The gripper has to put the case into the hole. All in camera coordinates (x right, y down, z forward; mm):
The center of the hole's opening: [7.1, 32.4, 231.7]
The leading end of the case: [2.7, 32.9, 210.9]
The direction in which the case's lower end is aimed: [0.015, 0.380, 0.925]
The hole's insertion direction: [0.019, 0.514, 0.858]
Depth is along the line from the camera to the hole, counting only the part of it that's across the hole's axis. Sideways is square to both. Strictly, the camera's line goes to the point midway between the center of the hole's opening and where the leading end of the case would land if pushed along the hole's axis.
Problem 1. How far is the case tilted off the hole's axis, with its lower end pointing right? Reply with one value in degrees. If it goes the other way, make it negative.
0

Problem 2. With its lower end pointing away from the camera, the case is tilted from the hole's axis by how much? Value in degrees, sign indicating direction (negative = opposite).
9

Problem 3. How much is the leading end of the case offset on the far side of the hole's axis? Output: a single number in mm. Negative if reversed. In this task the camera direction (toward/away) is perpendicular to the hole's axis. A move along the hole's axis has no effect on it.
-11.1

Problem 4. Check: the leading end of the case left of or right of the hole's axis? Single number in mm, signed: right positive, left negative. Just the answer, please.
-4.0
